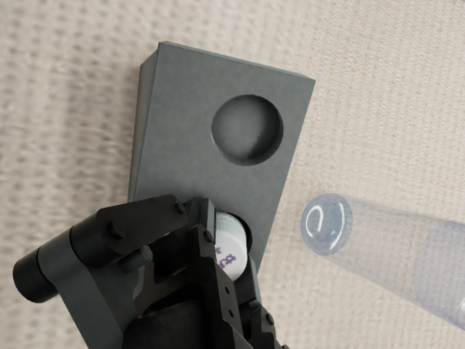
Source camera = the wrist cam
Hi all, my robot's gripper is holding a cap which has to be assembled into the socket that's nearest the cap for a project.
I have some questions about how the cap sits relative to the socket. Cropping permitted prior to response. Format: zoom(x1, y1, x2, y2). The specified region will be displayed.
zoom(160, 160, 310, 310)
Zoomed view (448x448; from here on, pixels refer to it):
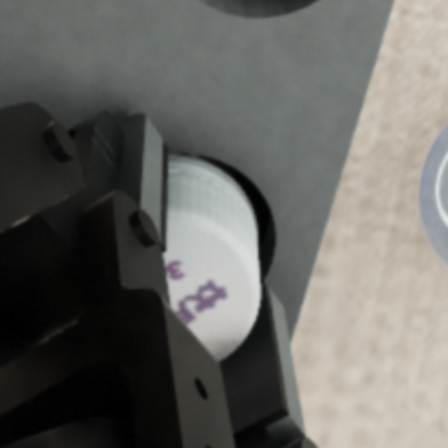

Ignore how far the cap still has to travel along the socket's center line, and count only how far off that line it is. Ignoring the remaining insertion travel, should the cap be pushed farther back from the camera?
Yes.

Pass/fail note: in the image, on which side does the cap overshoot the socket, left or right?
Left

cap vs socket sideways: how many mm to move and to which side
1.9 mm, right

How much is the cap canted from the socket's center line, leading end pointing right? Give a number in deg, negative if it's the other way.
0.8

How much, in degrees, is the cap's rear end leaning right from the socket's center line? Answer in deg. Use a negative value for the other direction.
-0.8
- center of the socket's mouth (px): (177,242)
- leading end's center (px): (165,235)
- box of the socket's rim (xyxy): [78, 152, 275, 327]
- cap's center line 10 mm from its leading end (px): (165,267)
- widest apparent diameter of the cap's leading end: 184 px
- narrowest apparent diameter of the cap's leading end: 161 px
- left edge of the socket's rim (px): (77,246)
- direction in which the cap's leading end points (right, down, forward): [-0.04, -0.35, 0.94]
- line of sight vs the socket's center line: 29.9 degrees
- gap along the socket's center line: 3.5 mm
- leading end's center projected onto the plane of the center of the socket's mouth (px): (165,225)
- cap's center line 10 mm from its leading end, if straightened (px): (166,266)
